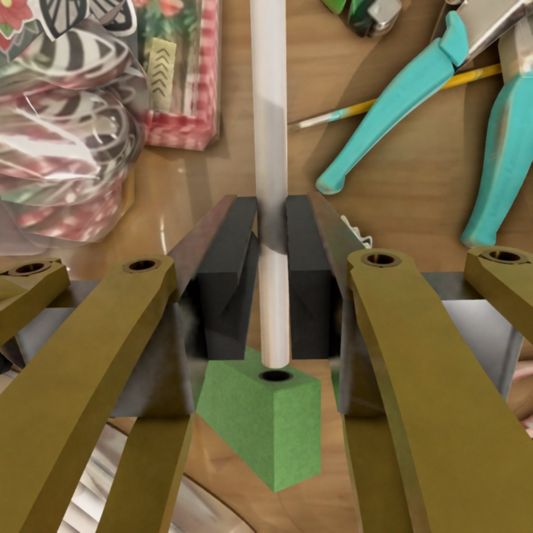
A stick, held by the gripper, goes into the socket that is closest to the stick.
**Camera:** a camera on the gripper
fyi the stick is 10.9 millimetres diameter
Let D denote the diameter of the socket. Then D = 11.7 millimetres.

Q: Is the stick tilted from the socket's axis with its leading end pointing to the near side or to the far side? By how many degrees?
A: Far side, 12 degrees
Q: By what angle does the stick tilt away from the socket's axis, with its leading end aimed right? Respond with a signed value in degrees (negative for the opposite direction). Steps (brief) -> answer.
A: Leading end at [275, 362]
50 mm back along its center line: [272, 238]
If it were straight, that would be at [275, 236]
The difference has a component of 2.0 px left
At about 2.64 px/mm, that's 2.0 / 2.64 = 0.8 mm
Its back end leans asin(0.8 / 50) = 1° that way, so its leading end points right
Answer: 1
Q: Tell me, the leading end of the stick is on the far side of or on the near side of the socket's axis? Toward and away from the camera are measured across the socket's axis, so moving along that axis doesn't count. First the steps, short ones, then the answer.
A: Leading end at [275, 362], socket at [275, 375]
Gap along the axis ≈ 6.8 mm
Pushed straight in, it lands at [275, 379]
Its miss has a component of 3.4 px to the near side
Scale that way ≈ 0.86 px/mm
Offset = 3.4 / 0.86 = 4.0 mm
Answer: Near side
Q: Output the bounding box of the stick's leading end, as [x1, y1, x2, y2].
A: [261, 355, 289, 369]
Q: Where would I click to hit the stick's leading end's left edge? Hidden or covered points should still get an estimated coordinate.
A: [261, 362]
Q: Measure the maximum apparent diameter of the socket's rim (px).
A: 29 px
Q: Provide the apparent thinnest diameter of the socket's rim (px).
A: 10 px
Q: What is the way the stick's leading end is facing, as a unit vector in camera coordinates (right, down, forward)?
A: [0.03, 0.97, 0.26]
